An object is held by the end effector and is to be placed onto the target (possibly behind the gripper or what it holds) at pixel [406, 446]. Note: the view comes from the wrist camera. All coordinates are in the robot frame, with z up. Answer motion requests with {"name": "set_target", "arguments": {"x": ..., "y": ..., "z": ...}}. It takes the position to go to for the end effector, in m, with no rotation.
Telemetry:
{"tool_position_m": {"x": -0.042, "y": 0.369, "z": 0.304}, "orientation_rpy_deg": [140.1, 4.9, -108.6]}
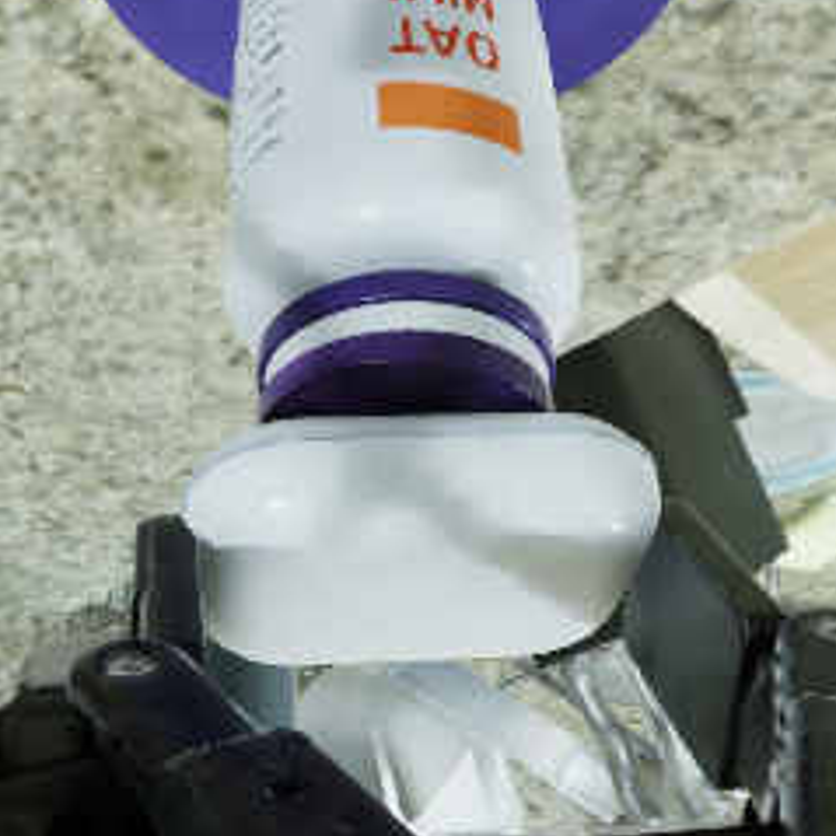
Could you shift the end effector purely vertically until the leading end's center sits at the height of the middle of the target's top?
{"name": "set_target", "arguments": {"x": -0.042, "y": 0.369, "z": 0.301}}
